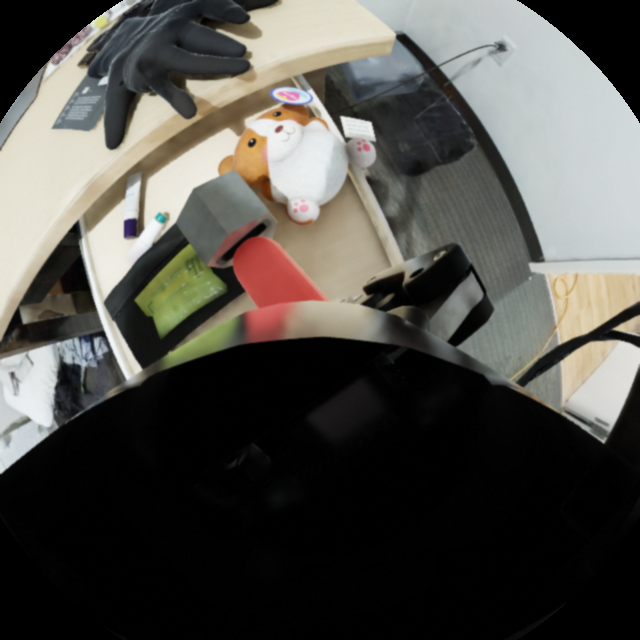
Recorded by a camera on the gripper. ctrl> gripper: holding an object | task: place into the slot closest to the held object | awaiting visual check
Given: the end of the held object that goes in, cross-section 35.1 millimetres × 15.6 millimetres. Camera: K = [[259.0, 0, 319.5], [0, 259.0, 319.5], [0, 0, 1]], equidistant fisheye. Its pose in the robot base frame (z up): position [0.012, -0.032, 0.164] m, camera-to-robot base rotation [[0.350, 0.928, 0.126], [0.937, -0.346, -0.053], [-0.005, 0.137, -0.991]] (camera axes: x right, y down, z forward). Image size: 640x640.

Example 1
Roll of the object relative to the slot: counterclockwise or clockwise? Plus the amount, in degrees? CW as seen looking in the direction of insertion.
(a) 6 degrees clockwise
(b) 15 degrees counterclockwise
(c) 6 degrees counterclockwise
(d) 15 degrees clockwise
b
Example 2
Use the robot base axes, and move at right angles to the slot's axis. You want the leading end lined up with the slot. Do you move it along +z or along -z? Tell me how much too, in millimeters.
2.4 mm +z
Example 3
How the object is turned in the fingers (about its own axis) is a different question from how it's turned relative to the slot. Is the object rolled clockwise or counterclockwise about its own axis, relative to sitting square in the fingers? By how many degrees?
14 degrees counterclockwise
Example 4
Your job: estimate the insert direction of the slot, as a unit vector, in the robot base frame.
[-0.95, -0.30, 0.00]
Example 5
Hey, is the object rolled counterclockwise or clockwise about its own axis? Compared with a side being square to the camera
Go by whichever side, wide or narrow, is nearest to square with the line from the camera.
counterclockwise
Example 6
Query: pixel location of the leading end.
[244, 244]
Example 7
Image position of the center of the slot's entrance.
[243, 242]
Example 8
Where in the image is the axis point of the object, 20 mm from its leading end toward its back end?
[262, 267]
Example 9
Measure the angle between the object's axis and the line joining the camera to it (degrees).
73
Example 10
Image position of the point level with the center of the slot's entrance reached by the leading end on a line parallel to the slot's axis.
[243, 243]
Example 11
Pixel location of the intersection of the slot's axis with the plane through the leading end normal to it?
[244, 243]
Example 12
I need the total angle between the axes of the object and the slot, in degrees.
1
